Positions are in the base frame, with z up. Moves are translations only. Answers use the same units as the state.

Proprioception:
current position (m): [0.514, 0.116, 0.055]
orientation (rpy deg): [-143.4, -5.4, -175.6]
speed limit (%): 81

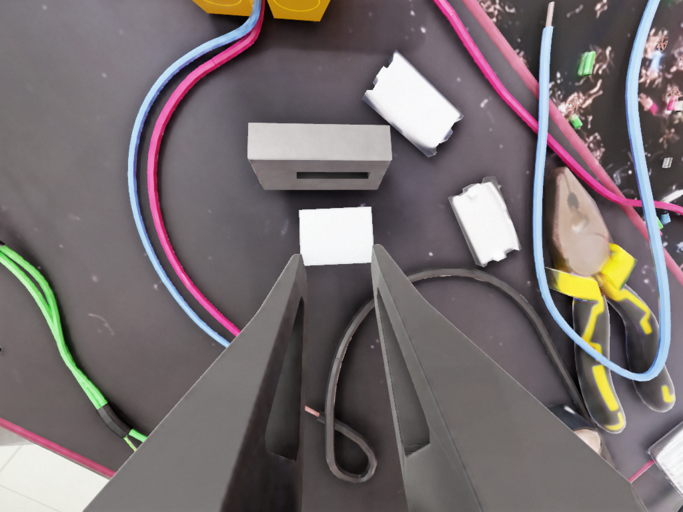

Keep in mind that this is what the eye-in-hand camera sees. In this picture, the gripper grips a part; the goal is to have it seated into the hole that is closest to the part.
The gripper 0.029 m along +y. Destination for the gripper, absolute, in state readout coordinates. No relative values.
[0.514, 0.145, 0.055]
